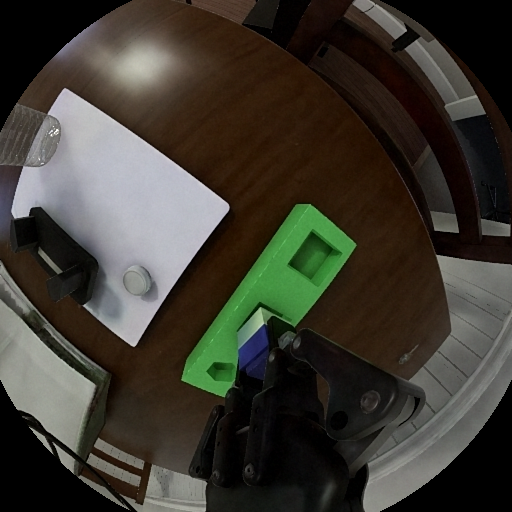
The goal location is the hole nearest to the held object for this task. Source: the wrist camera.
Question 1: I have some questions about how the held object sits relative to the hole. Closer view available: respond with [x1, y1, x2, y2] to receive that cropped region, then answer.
[200, 270, 300, 370]
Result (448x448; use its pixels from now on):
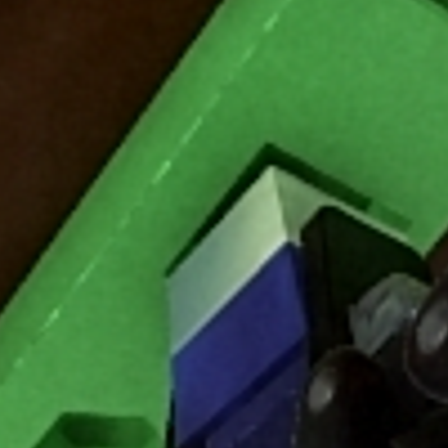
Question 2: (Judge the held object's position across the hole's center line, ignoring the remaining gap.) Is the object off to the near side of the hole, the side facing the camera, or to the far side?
near
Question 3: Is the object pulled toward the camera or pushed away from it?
pulled
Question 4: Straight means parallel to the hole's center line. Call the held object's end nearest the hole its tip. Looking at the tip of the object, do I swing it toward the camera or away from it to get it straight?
Away
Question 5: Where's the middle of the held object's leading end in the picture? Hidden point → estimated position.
[287, 258]
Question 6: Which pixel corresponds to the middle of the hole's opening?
[288, 250]
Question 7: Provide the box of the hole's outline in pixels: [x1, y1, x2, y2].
[161, 140, 414, 343]
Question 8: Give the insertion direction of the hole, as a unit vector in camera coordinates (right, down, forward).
[-0.09, -0.25, 0.96]
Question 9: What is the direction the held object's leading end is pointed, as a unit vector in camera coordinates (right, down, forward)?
[-0.10, -0.36, 0.93]
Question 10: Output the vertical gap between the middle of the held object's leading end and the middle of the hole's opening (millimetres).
5.4
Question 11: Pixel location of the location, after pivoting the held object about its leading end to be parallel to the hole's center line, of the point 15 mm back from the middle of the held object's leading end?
[298, 308]
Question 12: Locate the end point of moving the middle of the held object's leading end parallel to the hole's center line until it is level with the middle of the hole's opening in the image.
[283, 242]
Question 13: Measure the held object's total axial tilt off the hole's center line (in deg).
7
